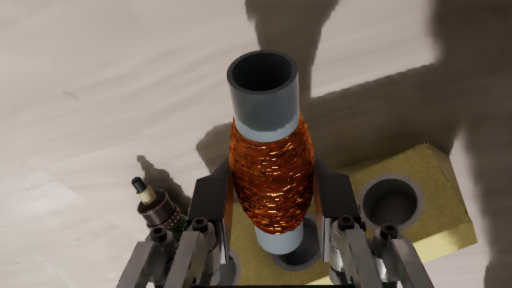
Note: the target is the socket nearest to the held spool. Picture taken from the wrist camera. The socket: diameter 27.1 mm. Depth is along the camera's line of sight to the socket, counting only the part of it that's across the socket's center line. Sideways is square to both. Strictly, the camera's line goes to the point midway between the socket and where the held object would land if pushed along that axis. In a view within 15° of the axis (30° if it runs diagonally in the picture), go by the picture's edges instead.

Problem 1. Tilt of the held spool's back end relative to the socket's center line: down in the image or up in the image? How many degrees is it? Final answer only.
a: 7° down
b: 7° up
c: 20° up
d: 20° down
c
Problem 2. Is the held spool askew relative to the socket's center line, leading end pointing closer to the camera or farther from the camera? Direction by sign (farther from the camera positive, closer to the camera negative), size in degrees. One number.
+10
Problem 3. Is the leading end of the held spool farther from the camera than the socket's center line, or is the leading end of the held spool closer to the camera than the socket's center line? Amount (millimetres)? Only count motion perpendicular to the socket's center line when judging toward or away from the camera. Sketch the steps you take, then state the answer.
Leading end at [279, 233], socket at [297, 240]
Gap along the axis ≈ 7.2 mm
Pushed straight in, it lands at [285, 238]
Its miss has a component of 10.4 px farther from the camera
Scale that way ≈ 1.61 px/mm
Offset = 10.4 / 1.61 = 6.5 mm
=> 6.5 mm farther
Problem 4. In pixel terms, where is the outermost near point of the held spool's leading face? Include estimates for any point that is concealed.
[294, 249]
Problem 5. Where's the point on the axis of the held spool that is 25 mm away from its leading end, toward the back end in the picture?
[277, 206]
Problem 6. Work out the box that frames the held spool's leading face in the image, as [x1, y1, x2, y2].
[256, 213, 303, 254]
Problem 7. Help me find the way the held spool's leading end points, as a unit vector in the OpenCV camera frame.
[0.09, 0.67, 0.74]
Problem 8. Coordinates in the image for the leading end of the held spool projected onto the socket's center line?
[291, 235]
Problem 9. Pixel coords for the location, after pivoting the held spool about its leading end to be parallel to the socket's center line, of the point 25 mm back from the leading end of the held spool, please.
[258, 213]
